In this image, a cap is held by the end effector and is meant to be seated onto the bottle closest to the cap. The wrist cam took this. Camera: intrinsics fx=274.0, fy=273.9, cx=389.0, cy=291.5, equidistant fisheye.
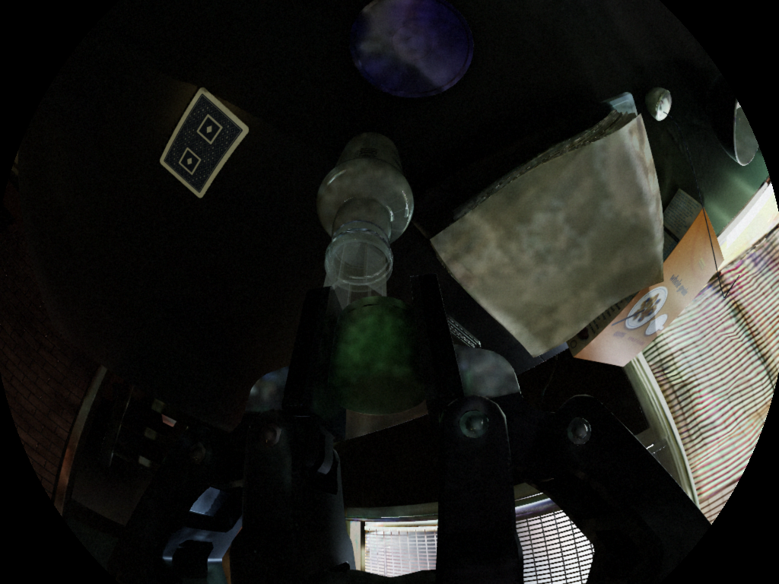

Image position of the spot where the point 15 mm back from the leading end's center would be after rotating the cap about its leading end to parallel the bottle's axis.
[379, 371]
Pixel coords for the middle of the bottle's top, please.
[354, 304]
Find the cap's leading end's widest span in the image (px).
84
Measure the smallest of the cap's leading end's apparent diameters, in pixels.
58
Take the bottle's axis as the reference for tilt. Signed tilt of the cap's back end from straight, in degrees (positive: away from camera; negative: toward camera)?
-4°
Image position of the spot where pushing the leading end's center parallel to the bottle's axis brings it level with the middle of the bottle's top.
[378, 312]
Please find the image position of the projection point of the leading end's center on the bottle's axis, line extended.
[353, 319]
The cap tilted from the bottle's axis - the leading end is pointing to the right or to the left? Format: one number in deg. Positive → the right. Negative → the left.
1
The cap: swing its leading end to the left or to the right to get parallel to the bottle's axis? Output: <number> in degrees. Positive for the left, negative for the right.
1
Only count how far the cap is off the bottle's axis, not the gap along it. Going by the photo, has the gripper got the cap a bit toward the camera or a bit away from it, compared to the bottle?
A bit away from the camera, 3.2 mm.
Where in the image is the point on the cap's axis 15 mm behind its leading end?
[378, 369]
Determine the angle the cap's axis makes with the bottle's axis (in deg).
4
